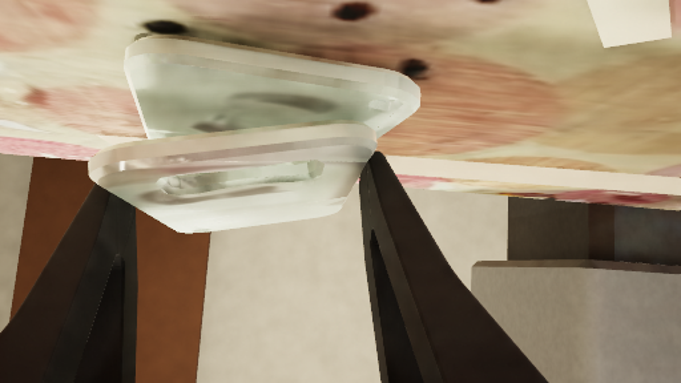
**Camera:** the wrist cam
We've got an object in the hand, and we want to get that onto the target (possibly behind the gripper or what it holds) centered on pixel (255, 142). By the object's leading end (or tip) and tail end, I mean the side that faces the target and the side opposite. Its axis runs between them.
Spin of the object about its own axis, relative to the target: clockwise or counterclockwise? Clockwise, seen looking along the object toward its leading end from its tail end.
counterclockwise
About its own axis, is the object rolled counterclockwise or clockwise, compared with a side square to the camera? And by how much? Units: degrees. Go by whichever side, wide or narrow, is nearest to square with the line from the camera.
counterclockwise, 3°
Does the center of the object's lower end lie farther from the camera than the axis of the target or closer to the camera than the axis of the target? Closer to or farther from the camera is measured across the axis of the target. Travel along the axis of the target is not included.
farther
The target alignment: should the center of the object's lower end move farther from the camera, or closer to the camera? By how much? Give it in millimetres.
closer, 6.2 mm
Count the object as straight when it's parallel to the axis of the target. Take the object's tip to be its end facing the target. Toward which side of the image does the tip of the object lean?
Left
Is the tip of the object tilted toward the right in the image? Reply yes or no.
no
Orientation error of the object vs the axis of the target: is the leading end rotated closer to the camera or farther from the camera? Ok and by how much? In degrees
farther, 4°
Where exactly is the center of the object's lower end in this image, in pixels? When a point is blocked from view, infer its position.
(250, 183)
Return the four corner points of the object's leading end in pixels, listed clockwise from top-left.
(68, 145), (383, 111), (337, 201), (179, 221)
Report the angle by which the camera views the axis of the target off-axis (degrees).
77°
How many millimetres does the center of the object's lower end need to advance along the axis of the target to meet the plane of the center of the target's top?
8.4 mm
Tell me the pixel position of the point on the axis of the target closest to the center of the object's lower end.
(252, 179)
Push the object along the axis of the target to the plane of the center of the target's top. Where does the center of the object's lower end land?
(253, 148)
